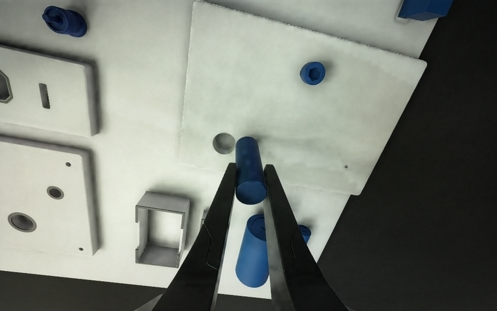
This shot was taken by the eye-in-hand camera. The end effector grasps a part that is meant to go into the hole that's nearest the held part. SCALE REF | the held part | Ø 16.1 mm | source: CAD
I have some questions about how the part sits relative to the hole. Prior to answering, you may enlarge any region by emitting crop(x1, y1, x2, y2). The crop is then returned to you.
crop(170, 110, 280, 220)
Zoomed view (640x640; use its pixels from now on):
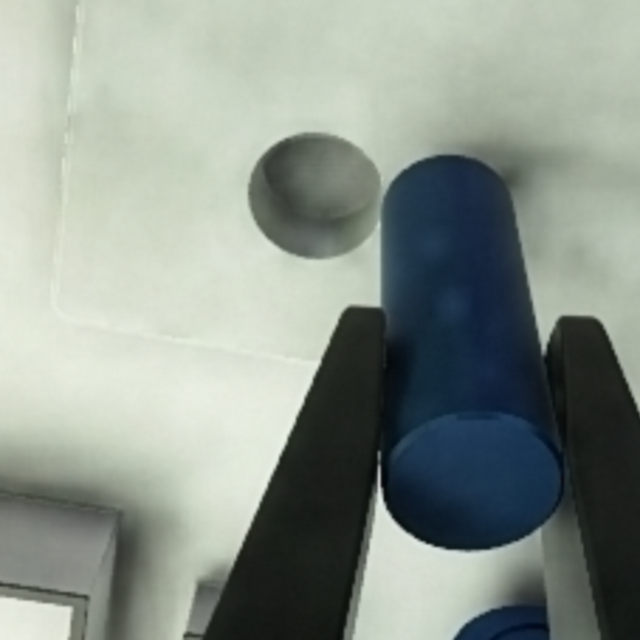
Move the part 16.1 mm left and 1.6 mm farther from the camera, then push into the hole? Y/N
No. Tilt the part's tail end 7° closer to the camera, pivoting on its leading end. Then make that move, and guide it straight in.
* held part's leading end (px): x=447, y=212
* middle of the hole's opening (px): x=316, y=197
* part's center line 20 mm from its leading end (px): x=456, y=303
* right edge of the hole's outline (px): x=384, y=202
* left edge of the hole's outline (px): x=248, y=192
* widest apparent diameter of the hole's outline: 136 px
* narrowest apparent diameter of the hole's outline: 124 px
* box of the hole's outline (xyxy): [249, 133, 383, 258]
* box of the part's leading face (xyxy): [381, 153, 513, 268]
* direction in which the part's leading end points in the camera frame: [-0.05, -0.52, 0.85]
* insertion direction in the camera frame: [-0.03, -0.41, 0.91]
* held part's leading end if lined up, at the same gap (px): x=313, y=214
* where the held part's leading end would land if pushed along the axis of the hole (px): x=446, y=195
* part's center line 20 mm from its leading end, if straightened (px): x=451, y=282
